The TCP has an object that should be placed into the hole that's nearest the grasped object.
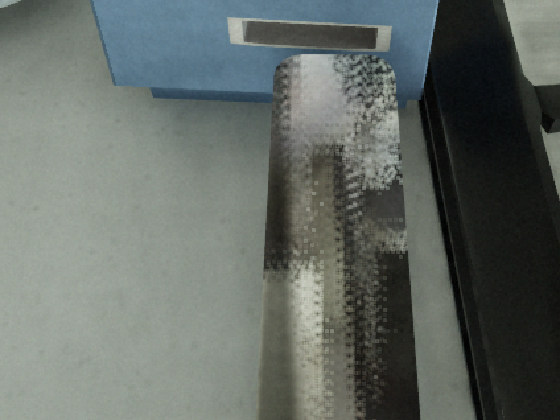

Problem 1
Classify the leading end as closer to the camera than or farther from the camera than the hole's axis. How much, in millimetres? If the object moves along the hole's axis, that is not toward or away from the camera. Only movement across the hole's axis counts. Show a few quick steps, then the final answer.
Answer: Leading end at [334, 56], hole at [310, 35]
Gap along the axis ≈ 9.6 mm
Pushed straight in, it lands at [335, 34]
Its miss has a component of 2.9 px closer to the camera
Scale that way ≈ 3.32 px/mm
Offset = 2.9 / 3.32 = 0.9 mm
=> 0.9 mm closer

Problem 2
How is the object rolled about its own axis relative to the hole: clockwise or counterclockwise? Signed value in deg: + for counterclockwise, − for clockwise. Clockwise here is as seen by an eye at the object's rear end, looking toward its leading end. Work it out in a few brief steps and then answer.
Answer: Across its leading end, its midline runs from [286, 55] to [382, 56]
Matched to the hole, that would run from [286, 54] to [382, 57]
So it's rolled about 1° counterclockwise
=> 1

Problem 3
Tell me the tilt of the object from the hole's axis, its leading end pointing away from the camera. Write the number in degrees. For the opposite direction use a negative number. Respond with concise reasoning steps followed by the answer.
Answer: Leading end at [334, 56]
50 mm back along its center line: [336, 234]
If it were straight, that would be at [329, 200]
The difference has a component of 38.5 px farther from the camera
At about 3.09 px/mm, that's 38.5 / 3.09 = 12.5 mm
Its rear end leans asin(12.5 / 50) = 14° that way, so its leading end points closer to the camera
=> -14

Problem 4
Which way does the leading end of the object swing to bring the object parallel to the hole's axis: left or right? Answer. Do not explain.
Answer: Right
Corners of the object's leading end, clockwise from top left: [286, 54], [382, 54], [382, 58], [286, 57]
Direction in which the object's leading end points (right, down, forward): [-0.02, -0.90, 0.43]
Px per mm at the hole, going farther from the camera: 3.3
